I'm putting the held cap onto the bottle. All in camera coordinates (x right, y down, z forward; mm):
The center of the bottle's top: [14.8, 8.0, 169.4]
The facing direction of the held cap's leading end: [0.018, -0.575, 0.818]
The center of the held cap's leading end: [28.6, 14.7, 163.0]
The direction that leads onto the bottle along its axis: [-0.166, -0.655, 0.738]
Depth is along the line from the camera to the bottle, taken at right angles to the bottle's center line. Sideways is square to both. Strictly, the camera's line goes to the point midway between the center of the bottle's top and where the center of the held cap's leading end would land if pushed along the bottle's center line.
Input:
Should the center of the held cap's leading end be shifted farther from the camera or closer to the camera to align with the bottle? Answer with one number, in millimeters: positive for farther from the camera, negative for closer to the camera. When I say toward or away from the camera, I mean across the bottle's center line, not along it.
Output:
-5
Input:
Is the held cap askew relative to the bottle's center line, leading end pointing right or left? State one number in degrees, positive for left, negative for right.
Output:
-7.9
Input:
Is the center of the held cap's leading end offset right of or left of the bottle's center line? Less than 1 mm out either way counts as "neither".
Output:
Right
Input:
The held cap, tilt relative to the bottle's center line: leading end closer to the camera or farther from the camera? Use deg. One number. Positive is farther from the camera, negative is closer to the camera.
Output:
9.6
